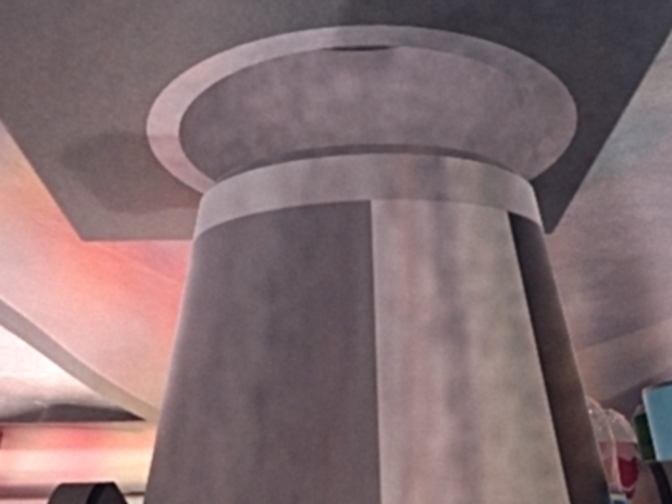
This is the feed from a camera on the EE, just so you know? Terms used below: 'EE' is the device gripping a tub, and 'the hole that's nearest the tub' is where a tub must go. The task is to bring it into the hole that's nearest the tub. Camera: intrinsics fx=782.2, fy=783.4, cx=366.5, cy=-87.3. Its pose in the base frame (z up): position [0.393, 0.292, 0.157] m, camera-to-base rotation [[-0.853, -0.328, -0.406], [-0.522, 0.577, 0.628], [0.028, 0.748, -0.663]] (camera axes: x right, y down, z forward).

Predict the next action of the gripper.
Tilt the tub's tail end 7° toward the camera, pivoting on its leading end. Shift the tub 0.7 mm toward the camera. Then slide it straight in.
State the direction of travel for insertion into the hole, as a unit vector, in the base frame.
[0.00, 0.00, -1.00]
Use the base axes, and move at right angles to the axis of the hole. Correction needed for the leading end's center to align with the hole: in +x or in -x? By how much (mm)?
+x, 0.7 mm
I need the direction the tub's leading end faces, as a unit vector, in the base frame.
[0.06, -0.10, -0.99]
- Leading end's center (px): (367, 194)
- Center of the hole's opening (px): (363, 142)
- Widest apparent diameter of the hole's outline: 367 px
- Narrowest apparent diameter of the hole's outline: 165 px
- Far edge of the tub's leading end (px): (367, 232)
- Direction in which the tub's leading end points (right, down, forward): [-0.03, -0.82, 0.57]
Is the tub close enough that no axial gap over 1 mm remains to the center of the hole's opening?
No
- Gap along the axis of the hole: 8.4 mm
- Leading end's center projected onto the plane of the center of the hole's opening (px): (365, 144)
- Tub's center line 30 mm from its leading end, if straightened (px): (373, 416)
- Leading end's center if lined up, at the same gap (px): (364, 193)
